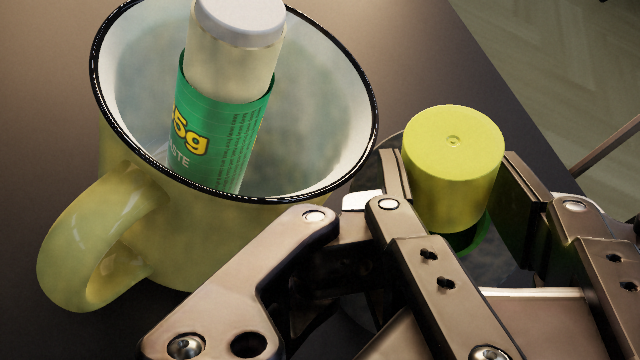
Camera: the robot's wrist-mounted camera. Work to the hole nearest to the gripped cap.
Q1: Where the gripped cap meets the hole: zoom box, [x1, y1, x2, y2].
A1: [360, 90, 550, 280]
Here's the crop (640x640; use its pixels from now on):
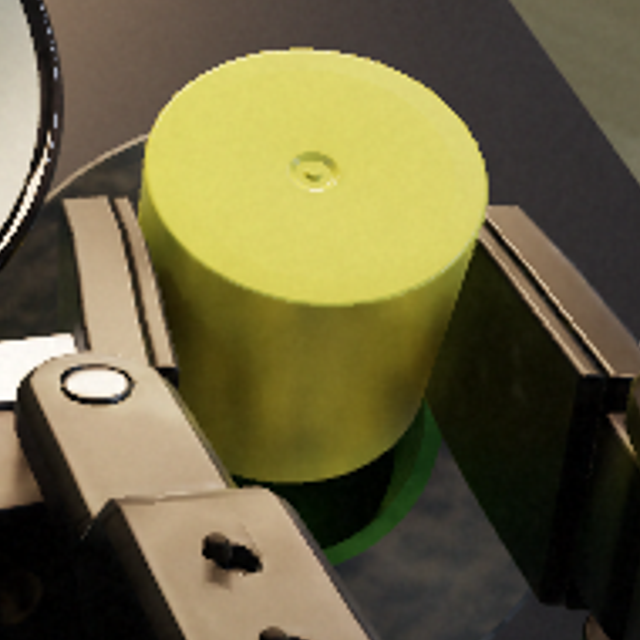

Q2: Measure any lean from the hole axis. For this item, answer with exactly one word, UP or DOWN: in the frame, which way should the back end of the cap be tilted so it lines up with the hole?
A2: DOWN

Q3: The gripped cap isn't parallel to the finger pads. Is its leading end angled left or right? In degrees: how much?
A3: right, 2 degrees

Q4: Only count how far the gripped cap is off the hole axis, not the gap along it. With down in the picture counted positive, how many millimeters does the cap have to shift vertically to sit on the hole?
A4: 2.3 mm

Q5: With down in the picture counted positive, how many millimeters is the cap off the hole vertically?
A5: -2.3 mm

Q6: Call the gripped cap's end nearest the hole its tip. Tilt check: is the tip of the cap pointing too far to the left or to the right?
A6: left

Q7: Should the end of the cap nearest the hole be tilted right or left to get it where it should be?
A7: right
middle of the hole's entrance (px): [263, 401]
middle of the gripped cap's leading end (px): [273, 355]
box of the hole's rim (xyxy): [105, 251, 425, 557]
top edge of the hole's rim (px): [254, 251]
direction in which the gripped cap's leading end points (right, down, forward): [0.06, 0.58, 0.81]
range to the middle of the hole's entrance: 19.3 cm
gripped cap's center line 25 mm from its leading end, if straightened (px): [305, 284]
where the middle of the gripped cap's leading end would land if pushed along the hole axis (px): [262, 379]
